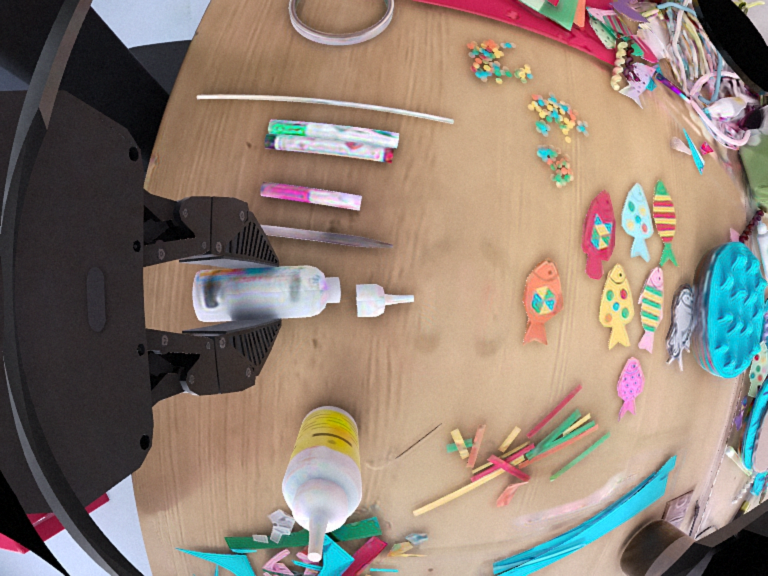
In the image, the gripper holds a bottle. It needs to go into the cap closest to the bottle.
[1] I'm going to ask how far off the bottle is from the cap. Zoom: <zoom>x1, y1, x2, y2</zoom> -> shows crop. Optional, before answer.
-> <zoom>260, 230, 410, 380</zoom>
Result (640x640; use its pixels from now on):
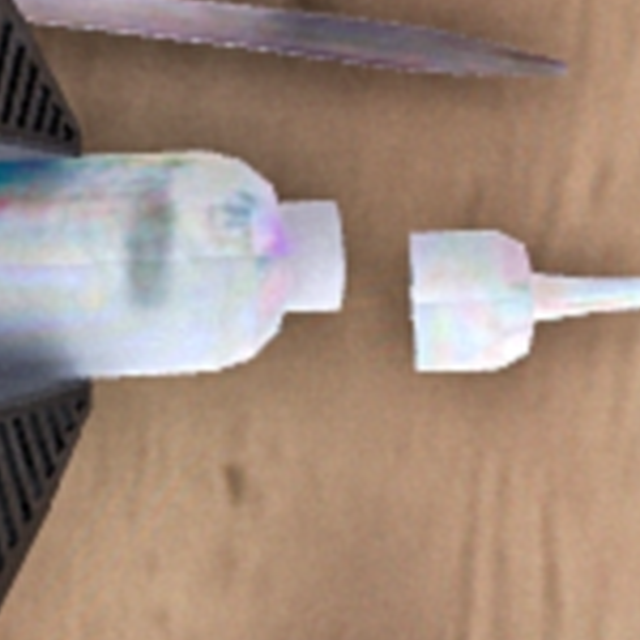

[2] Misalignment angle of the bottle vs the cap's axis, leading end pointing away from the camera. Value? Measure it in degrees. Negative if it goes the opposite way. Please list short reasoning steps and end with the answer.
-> If it were straight, the bottle would be seen about 92° from end-on
It's seen about 82° from end-on
Its back end leans 92 - 82 = 10° nearer to the camera, so its leading end points further from the camera
Answer: 10

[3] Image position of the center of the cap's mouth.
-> [413, 302]

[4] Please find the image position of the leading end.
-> [335, 255]

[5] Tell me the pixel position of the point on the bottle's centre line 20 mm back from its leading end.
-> [195, 261]

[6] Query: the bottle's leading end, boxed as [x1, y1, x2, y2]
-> [327, 201, 343, 309]

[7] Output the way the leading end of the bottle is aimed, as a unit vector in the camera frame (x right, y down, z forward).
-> [0.96, -0.04, 0.27]

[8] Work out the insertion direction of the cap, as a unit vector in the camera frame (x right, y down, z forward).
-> [0.99, -0.04, 0.10]

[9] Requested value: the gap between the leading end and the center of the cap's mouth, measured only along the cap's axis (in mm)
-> 11.0

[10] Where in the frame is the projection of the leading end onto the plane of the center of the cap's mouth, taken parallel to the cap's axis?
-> [411, 252]

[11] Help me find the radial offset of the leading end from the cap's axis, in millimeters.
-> 7.2
